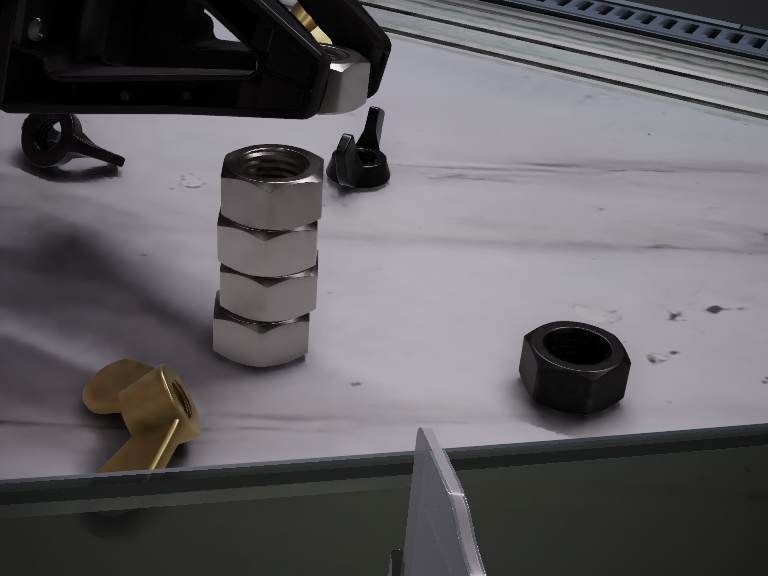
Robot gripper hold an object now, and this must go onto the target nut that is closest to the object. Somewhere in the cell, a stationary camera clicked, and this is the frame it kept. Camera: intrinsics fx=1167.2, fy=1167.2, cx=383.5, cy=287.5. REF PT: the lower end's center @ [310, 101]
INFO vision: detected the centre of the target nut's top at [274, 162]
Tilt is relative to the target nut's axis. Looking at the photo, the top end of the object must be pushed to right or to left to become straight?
left

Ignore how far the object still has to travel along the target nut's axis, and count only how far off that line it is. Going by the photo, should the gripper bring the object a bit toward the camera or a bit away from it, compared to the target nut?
A bit toward the camera, 11.6 mm.

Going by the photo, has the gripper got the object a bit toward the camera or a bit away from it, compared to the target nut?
A bit away from the camera, 11.6 mm.

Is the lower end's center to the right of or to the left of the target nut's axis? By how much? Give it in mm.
Right, 7.8 mm

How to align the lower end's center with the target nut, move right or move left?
Left

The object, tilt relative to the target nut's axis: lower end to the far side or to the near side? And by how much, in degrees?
Near side, 6.1 degrees

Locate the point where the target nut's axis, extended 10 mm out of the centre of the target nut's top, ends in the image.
[275, 122]

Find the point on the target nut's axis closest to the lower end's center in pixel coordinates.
[276, 118]
